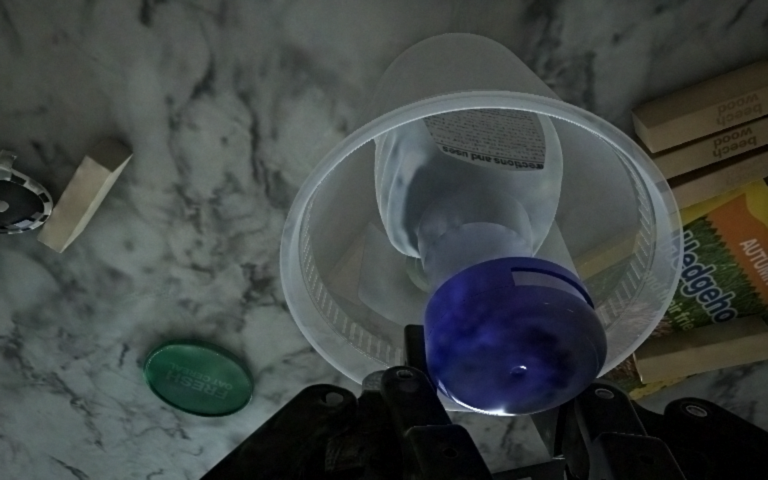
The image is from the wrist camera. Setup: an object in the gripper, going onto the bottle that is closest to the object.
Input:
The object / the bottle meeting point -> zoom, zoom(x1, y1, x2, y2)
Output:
zoom(320, 120, 630, 430)
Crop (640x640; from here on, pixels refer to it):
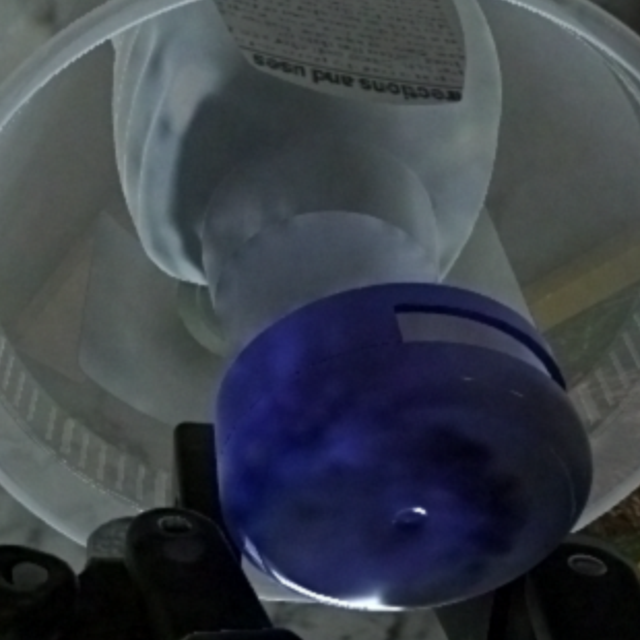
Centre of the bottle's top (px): (325, 304)
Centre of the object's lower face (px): (383, 411)
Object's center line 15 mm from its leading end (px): (408, 514)
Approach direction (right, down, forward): [0.07, -0.56, 0.82]
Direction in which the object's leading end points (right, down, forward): [0.01, -0.61, 0.79]
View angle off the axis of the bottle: 38 degrees
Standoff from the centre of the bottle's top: 22.2 mm
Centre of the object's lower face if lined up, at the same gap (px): (341, 418)
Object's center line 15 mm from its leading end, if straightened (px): (401, 509)
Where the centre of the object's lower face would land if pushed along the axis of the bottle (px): (362, 297)
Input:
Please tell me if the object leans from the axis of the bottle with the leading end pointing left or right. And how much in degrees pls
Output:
Left, 2 degrees
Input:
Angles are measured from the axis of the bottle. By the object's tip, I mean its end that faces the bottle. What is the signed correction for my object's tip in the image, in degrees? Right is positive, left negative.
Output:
2°
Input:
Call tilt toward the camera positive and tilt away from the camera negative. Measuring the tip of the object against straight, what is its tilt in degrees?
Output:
+4°
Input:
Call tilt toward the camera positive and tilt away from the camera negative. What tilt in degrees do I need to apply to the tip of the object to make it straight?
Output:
-4°
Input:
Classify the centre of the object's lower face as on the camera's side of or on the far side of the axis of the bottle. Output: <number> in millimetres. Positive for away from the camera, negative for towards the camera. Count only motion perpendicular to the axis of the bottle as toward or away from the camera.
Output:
-0.3
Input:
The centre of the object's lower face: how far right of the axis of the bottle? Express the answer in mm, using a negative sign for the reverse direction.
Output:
5.0
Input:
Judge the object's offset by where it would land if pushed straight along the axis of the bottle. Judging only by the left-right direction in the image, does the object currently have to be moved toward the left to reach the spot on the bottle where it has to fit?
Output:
Yes
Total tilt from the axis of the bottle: 4 degrees
